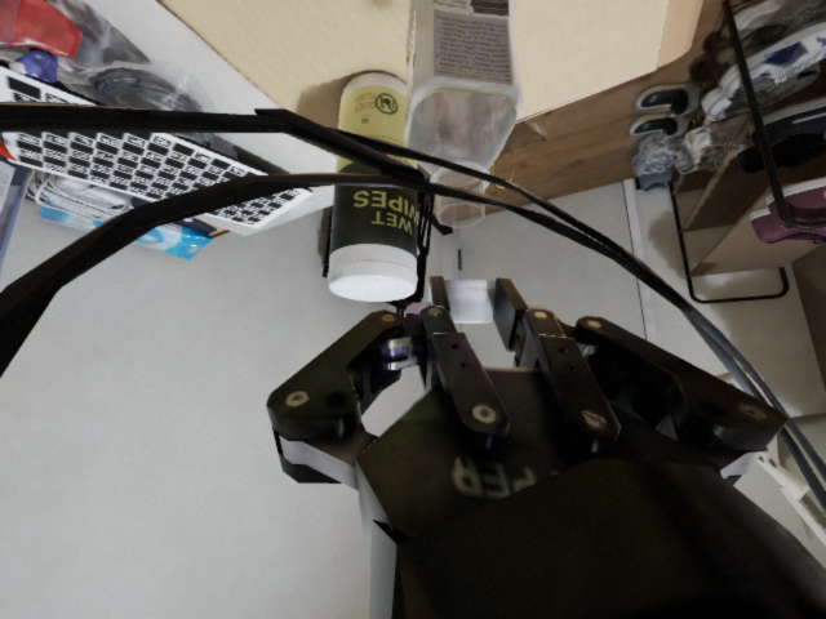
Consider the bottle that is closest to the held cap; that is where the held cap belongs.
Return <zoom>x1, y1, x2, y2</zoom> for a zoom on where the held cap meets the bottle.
<zoom>360, 170, 570, 380</zoom>
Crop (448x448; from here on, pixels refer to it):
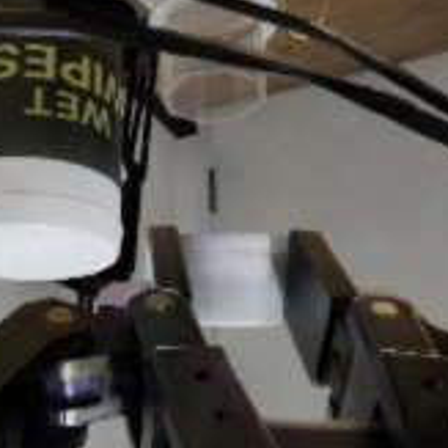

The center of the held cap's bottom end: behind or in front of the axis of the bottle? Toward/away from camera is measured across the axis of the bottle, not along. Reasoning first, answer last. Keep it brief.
Leading end at (224, 238), bottle at (214, 97)
Gap along the axis ≈ 32.3 mm
Pushed straight on, it lands at (221, 122)
Its miss has a component of 25.3 px away from the viewer
Scale that way ≈ 1.9 px/mm
Offset = 25.3 / 1.9 = 13.3 mm
So: behind

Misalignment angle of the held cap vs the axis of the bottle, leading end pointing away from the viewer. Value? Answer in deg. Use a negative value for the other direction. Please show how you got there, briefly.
If it were straight, the held cap would be seen about 72° from end-on
It's seen about 86° from end-on
Its back end leans 86 - 72 = 14° away from the viewer, so its leading end points toward the viewer
So: -14
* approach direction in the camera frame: [0.01, -0.97, 0.23]
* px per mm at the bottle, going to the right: 4.1
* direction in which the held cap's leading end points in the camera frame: [0.01, -1.00, -0.01]
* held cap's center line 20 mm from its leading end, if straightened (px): (225, 314)
